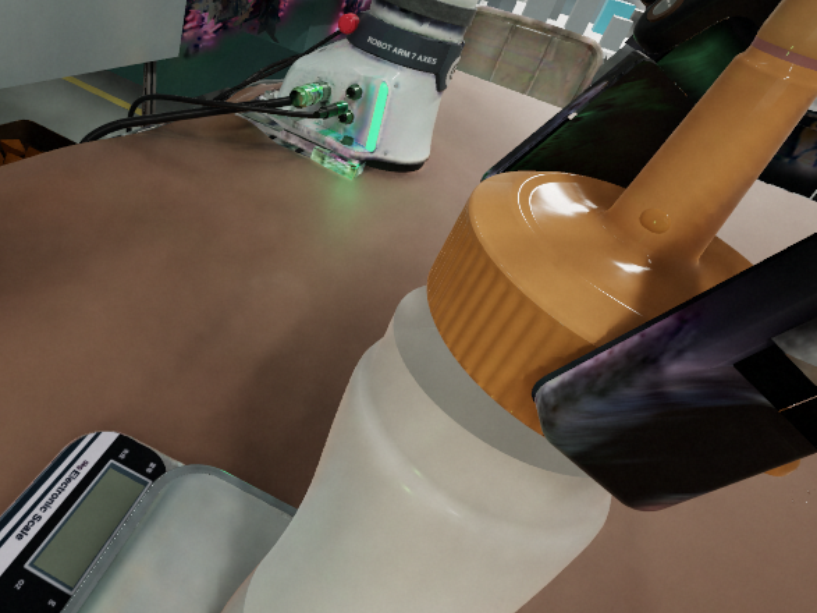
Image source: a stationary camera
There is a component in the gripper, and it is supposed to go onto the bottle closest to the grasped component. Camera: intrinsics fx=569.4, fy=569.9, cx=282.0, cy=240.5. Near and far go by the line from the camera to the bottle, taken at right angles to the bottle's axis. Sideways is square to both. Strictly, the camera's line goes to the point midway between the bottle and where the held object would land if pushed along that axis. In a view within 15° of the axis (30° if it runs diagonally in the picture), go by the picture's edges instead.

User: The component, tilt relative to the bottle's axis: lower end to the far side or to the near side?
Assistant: far side
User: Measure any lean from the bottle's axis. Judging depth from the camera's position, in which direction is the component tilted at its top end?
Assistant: Toward the camera's position
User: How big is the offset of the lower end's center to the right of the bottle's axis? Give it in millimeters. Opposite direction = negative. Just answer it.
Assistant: 5.4
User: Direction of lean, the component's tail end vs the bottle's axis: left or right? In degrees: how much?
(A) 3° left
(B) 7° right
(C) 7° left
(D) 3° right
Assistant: D
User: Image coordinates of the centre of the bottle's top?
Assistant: (484, 409)
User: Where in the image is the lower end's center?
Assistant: (570, 337)
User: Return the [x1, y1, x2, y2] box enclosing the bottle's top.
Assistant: [363, 323, 614, 532]
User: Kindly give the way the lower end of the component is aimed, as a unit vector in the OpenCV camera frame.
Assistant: [-0.23, 0.78, 0.59]
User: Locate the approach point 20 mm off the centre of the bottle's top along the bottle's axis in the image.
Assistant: (531, 335)
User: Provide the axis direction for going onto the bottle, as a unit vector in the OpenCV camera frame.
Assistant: [-0.24, 0.82, 0.52]
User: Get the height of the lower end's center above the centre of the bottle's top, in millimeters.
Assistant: 22.4
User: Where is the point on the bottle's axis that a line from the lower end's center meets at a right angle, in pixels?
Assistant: (537, 325)
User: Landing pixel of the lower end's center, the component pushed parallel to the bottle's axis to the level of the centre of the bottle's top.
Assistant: (513, 421)
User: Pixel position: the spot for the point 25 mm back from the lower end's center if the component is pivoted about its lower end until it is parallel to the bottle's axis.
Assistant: (652, 217)
